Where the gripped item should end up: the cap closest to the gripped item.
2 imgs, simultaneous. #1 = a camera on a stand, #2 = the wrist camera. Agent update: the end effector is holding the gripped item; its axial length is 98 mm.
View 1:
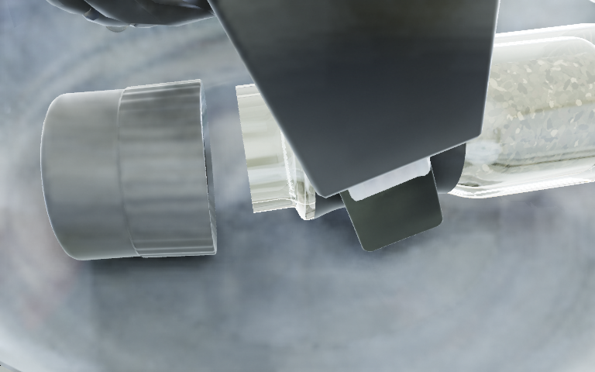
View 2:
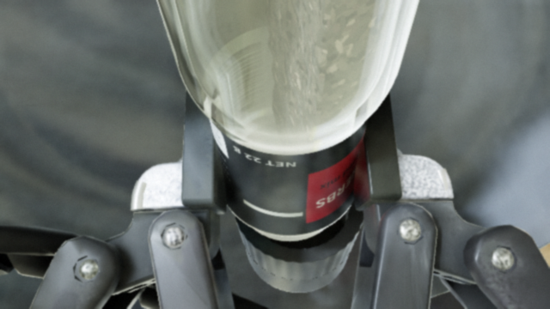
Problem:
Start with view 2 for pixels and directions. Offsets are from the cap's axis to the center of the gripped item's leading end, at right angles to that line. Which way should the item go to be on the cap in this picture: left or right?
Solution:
right

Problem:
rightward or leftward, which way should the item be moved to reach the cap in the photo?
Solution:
rightward

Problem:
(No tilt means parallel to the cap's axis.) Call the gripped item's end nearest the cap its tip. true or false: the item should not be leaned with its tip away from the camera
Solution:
true

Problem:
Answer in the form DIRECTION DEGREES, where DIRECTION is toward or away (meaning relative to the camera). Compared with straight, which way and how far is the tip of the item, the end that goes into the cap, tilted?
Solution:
away 4.2

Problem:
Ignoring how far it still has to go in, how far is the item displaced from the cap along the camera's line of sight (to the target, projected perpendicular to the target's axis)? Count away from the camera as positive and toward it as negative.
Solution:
-2.4 mm
